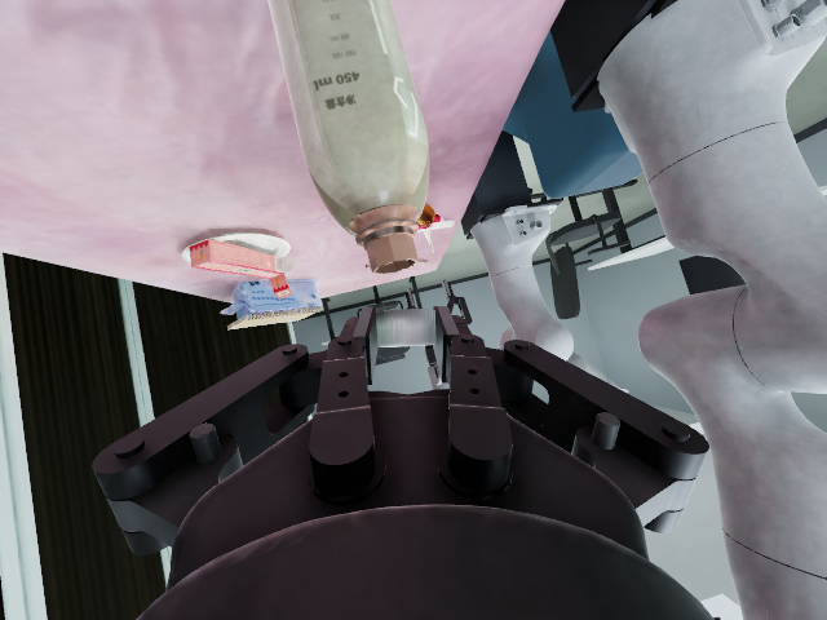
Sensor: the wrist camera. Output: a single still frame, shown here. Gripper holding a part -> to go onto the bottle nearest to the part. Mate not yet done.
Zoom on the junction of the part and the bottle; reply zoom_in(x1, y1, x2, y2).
zoom_in(340, 230, 470, 360)
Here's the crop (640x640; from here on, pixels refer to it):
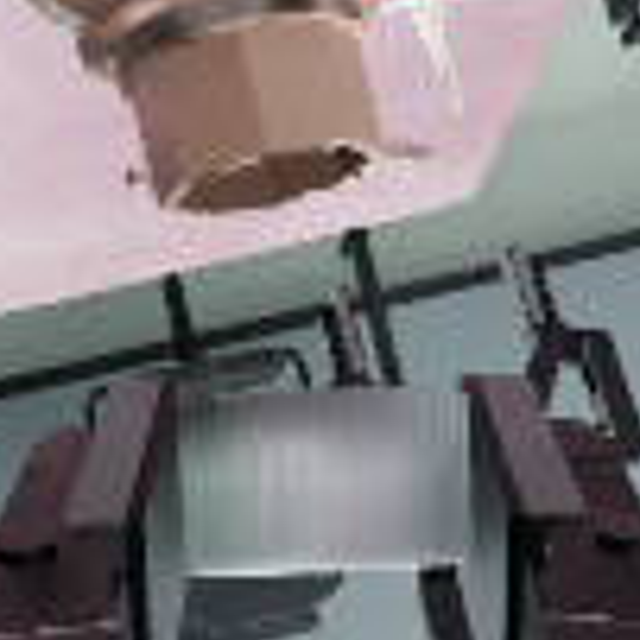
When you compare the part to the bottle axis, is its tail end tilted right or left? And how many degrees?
12° left
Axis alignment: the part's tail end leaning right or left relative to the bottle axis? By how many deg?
12° left
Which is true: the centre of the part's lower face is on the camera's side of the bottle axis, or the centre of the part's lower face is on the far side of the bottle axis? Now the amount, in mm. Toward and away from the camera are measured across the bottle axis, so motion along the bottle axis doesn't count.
Unclear from this view: probably between 5 mm to the camera's side and 7 mm to the far side. I'd look again from closer, or from another side.
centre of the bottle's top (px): (273, 182)
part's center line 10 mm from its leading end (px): (328, 503)
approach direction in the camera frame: [-0.24, -0.97, 0.09]
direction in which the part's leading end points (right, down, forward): [-0.04, -0.99, 0.10]
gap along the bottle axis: 23 mm
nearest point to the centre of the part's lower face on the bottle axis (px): (328, 401)
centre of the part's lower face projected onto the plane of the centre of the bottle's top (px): (270, 183)
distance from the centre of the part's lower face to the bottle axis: 1 mm
